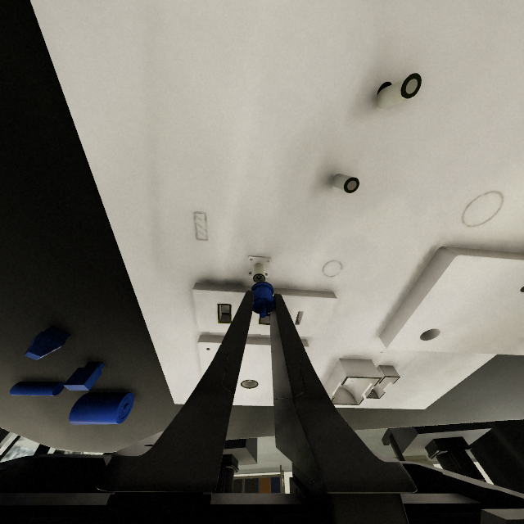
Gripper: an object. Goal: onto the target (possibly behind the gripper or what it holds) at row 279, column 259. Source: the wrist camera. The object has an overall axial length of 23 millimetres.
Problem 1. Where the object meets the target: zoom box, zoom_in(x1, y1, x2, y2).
zoom_in(230, 250, 330, 350)
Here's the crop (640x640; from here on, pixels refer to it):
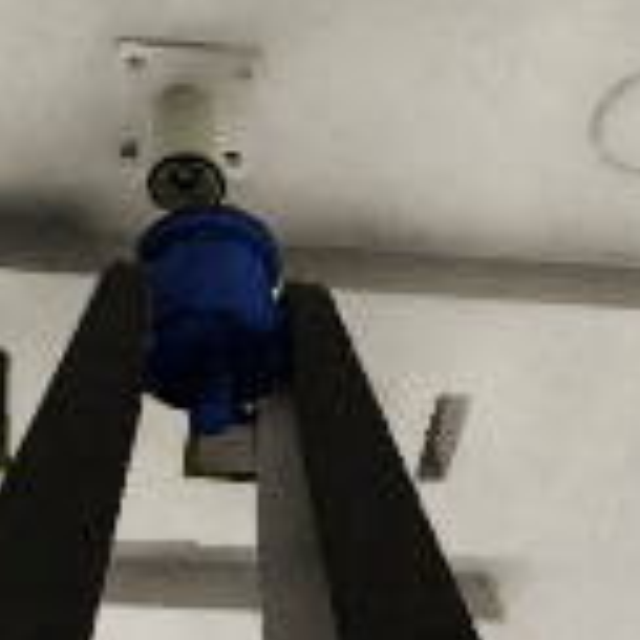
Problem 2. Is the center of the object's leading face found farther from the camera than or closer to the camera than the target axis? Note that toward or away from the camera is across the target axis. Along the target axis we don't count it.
Farther
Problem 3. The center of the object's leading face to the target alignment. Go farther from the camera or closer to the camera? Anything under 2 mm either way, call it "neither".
Closer
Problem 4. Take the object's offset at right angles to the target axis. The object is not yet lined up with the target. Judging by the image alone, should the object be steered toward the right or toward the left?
Toward the left
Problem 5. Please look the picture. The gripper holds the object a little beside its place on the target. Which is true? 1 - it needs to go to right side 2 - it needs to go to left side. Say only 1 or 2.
2
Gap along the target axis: 7.4 mm
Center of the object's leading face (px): [206, 255]
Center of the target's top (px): [186, 188]
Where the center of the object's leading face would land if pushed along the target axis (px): [204, 211]
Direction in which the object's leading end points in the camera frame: [-0.02, -0.51, 0.86]
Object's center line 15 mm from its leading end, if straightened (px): [209, 361]
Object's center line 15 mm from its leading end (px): [209, 360]
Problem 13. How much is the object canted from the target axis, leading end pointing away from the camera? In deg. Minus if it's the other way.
0
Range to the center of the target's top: 12.3 cm
